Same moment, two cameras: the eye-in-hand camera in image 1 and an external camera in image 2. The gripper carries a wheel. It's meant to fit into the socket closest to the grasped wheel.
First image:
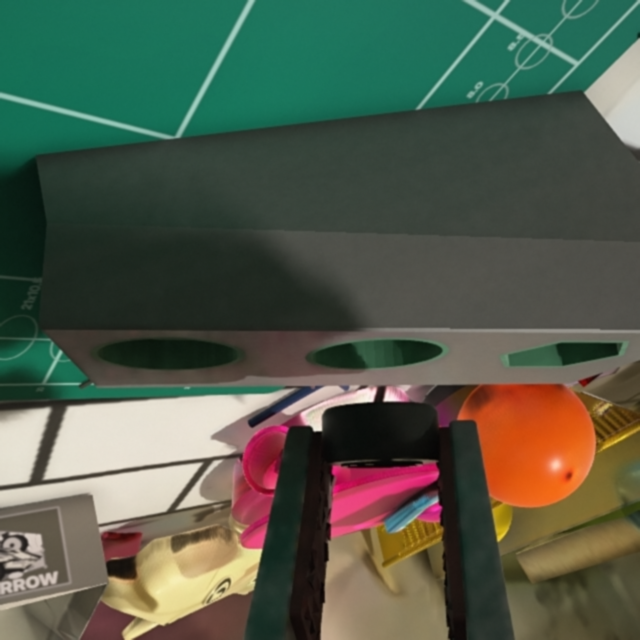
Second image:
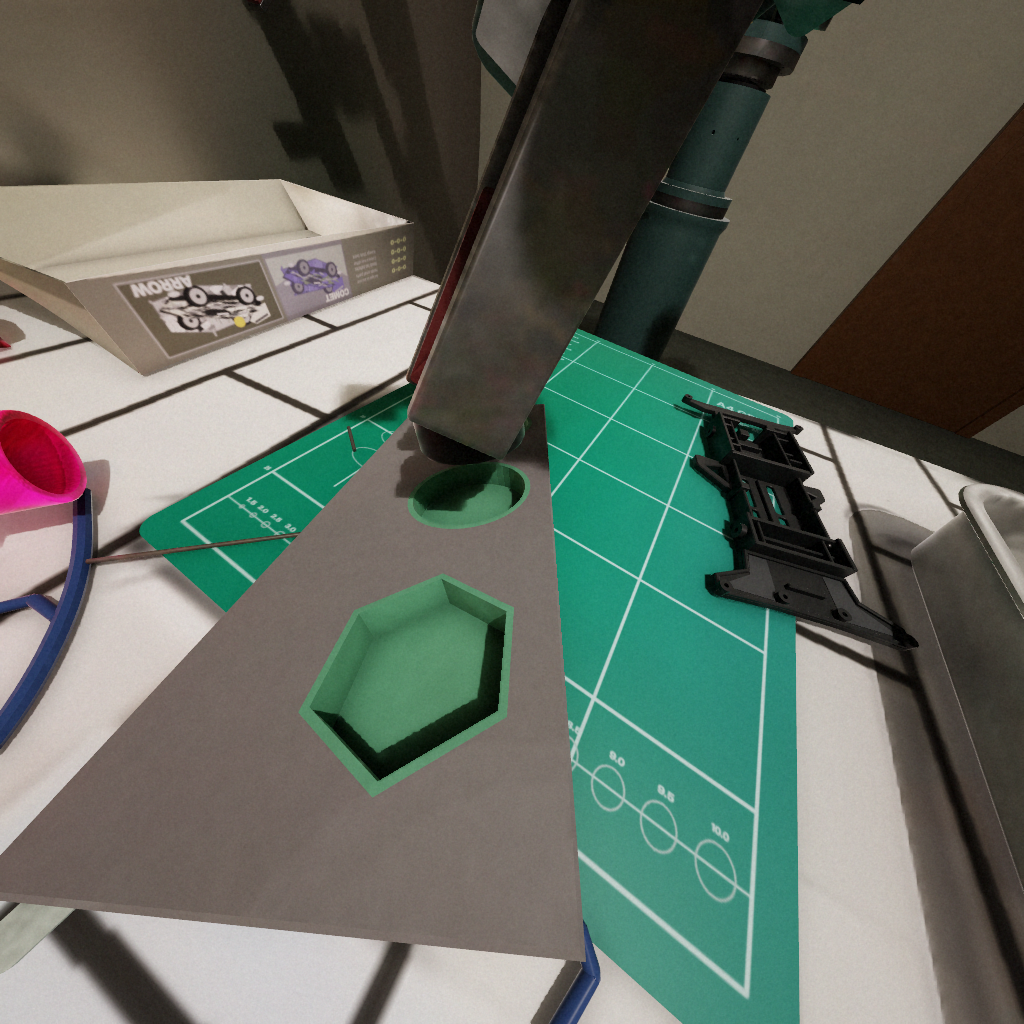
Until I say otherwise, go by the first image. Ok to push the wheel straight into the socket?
No. Move the wheel 3.4 mm away from the camera. Then slide it straight in.
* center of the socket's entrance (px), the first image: (376, 355)
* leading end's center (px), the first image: (379, 409)
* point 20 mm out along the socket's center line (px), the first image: (382, 447)
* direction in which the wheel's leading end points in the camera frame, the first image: [-0.02, -0.96, 0.27]
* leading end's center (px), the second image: (473, 442)
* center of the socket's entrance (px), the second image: (469, 490)
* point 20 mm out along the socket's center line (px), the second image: (452, 413)
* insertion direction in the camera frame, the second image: [0.10, 0.81, 0.58]
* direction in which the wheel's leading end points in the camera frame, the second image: [0.10, 0.82, 0.57]
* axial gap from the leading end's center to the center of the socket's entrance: 12.4 mm
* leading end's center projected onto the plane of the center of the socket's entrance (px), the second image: (482, 487)
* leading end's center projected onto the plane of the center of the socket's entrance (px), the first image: (375, 352)
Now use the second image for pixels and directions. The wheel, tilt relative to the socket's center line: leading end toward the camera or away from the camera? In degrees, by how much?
1° toward
